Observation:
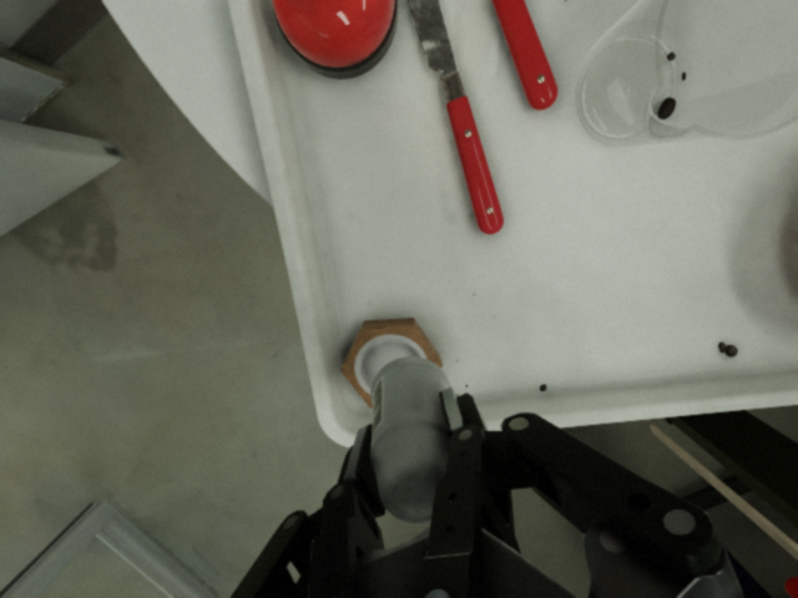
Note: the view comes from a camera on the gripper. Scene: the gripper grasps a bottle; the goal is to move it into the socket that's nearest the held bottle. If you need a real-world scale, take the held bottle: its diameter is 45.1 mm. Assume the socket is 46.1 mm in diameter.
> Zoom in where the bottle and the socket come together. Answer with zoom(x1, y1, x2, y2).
zoom(220, 230, 560, 570)
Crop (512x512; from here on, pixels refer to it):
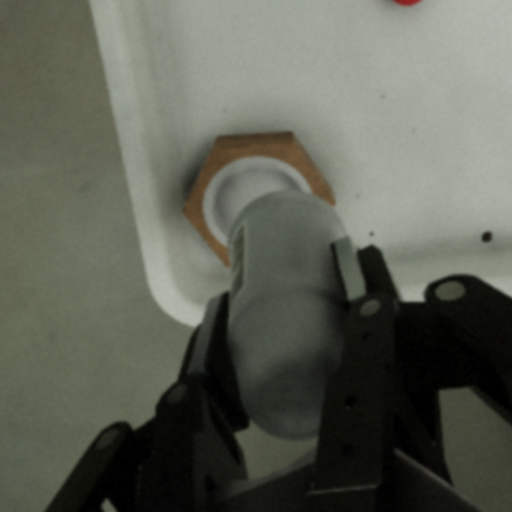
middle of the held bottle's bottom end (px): (287, 243)
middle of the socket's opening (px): (258, 208)
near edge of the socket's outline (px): (258, 164)
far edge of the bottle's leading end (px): (286, 295)
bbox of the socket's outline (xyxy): [212, 164, 305, 249]
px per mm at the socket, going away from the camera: 1.8
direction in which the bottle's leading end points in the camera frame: [0.00, -0.26, 0.97]
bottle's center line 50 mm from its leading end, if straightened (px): (292, 340)
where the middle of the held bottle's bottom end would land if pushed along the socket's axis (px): (284, 180)

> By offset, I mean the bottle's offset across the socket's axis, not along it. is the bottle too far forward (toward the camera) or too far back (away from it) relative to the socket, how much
too far forward, 15 mm

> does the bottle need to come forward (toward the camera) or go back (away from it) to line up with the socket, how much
back, 15 mm
